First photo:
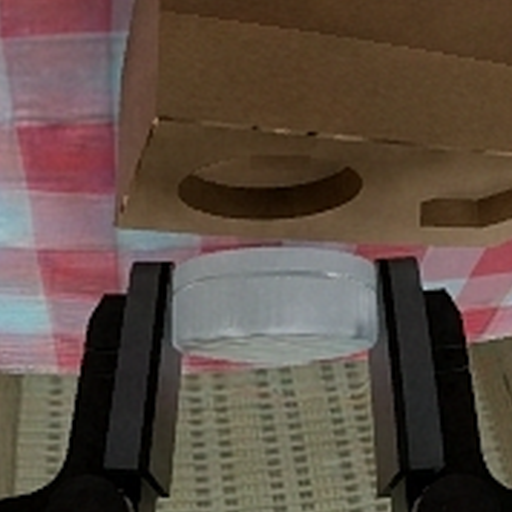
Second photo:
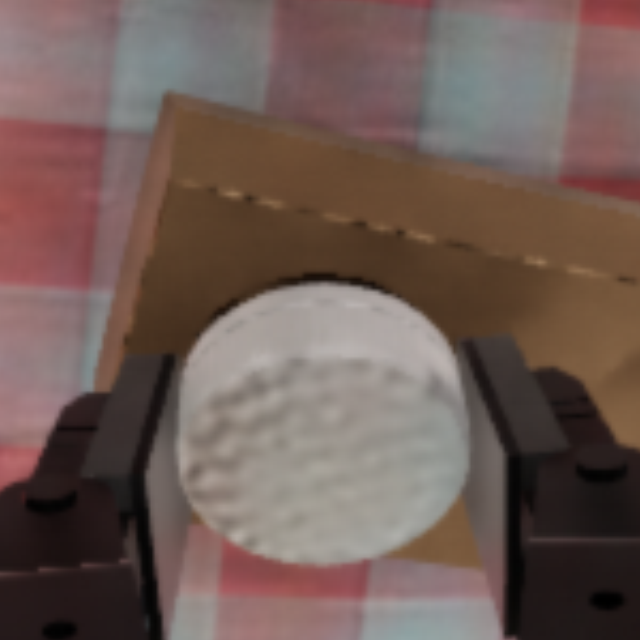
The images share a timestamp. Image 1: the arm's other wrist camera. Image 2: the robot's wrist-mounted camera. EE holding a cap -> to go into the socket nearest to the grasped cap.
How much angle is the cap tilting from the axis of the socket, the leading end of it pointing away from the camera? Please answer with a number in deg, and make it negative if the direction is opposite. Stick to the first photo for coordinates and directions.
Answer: +2
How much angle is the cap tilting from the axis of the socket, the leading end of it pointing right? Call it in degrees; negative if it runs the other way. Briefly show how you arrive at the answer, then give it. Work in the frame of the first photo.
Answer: Leading end at (274, 275)
10 mm back along its center line: (274, 331)
If it were straight, that would be at (275, 331)
The difference has a component of 1.1 px left
At about 5.83 px/mm, that's 1.1 / 5.83 = 0.2 mm
Its tail end leans asin(0.2 / 10) = 1° that way, so its leading end points right
Answer: +1
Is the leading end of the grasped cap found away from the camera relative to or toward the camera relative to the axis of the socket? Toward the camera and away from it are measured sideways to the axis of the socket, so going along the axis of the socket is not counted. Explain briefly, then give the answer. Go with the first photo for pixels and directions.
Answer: The first photo: leading end at (274, 275), socket at (270, 191)
The second photo: leading end at (320, 399), socket at (315, 381)
Let g be the gap along the axis, d the offset away from the first photo's camera, and s the offset to the right in the first photo
s ≈ 0.3 mm
In the first photo it looks 14.8 mm out along the axis: 0.94 g + 0.34 d = 14.8
In the second photo it looks 2.3 mm out along the axis: 0.63 g + 0.78 d + 0.01 s = 2.3
Solving: g = 20.7 mm, d = -13.8 mm
Answer: Toward
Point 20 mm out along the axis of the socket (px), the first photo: (273, 287)
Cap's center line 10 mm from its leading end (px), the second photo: (323, 449)
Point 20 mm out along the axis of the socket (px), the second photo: (322, 473)
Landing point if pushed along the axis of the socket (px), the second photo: (312, 304)
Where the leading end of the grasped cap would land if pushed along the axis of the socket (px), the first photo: (270, 166)
